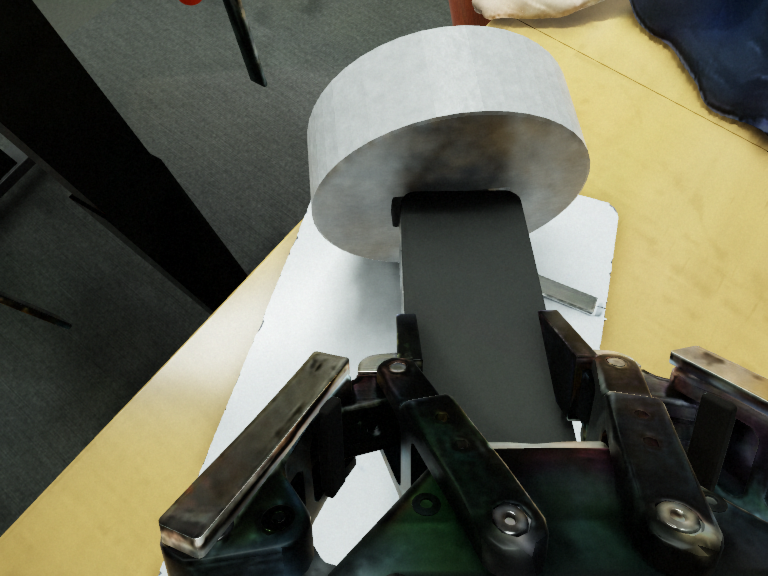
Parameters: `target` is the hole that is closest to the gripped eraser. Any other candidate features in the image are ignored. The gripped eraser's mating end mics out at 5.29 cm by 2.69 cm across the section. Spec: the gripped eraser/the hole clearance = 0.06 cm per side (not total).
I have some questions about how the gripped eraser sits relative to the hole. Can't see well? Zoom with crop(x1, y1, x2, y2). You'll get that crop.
crop(230, 60, 670, 500)
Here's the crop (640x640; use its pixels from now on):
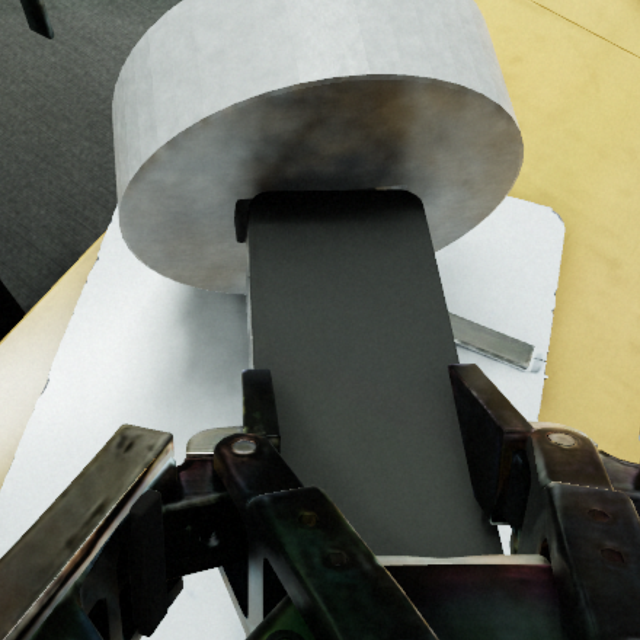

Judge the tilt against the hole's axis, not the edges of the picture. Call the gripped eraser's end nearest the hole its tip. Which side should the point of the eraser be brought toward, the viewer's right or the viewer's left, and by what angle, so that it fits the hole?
The viewer's left, 3°

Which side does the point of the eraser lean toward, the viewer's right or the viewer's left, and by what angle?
The viewer's right, 3°

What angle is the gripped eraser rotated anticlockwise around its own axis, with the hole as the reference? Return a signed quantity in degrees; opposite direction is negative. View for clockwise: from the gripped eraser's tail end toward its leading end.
0

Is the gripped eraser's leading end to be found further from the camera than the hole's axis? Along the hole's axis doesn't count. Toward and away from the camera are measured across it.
No

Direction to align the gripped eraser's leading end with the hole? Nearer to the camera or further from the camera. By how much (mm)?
5.6 mm further

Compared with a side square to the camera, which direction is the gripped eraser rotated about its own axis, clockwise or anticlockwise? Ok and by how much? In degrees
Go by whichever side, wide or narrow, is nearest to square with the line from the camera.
12 deg clockwise

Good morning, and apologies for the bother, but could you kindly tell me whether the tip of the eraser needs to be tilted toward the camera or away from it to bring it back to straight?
Toward

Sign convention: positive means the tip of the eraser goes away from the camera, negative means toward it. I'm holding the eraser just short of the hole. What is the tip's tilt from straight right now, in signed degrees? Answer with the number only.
13
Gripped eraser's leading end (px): x=328, y=217
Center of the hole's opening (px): x=316, y=215
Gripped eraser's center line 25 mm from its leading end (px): x=336, y=282
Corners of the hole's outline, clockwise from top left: x=234, y=199, x=409, y=184, x=387, y=229, x=232, y=243
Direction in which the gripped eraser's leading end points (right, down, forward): [-0.01, -0.85, 0.53]
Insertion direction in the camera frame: [-0.11, -0.93, 0.35]
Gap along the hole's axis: 4.7 mm
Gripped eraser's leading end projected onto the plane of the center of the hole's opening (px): x=326, y=204
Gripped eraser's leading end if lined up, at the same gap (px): x=318, y=228
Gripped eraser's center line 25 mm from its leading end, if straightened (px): x=342, y=290
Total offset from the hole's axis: 6.7 mm
